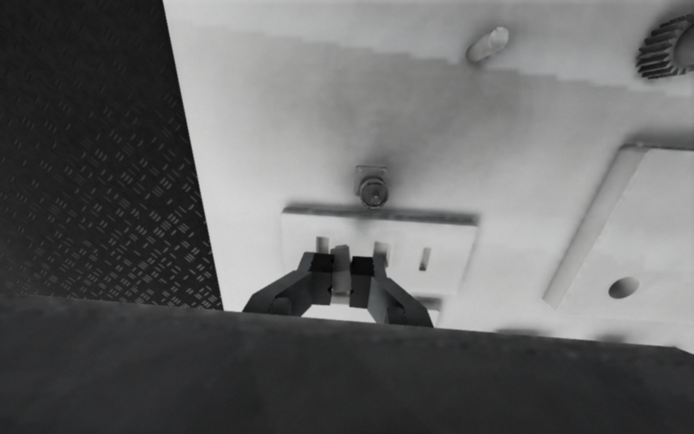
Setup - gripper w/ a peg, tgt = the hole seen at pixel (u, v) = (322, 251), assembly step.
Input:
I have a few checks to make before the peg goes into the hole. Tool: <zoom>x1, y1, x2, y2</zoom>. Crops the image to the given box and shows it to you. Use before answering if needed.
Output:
<zoom>280, 190, 390, 300</zoom>
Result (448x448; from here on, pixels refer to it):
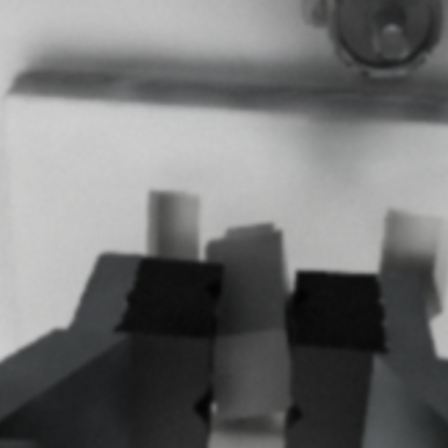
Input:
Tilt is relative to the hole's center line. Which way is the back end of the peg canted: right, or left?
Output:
It's canted left.
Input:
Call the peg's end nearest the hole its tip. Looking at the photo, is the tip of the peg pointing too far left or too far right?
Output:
It's pointing too far right.
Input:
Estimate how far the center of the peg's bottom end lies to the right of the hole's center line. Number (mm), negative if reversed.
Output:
13.2
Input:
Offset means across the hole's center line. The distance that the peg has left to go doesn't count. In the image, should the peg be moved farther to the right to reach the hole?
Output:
No
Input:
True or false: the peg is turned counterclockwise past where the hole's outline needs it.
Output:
True
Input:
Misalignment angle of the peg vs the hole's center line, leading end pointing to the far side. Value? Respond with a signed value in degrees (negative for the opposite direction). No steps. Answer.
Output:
13
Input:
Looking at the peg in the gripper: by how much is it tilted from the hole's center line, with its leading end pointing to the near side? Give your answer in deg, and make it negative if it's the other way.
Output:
-13
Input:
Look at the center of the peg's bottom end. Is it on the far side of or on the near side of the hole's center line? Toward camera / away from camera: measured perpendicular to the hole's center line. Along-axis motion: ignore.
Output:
Near side
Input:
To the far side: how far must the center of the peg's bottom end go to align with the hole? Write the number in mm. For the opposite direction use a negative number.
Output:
5.5
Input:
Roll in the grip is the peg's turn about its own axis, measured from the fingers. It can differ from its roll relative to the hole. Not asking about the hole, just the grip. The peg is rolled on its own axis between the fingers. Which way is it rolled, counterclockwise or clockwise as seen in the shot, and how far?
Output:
Counterclockwise, 13°
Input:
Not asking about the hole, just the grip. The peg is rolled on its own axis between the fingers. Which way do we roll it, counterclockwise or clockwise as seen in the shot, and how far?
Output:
Clockwise, 13°
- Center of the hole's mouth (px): (173, 251)
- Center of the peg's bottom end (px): (260, 289)
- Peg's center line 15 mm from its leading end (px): (255, 334)
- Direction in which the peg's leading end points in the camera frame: [0.02, -0.16, 0.99]
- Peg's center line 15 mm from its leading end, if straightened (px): (255, 359)
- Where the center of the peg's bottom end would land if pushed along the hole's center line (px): (263, 233)
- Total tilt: 13°
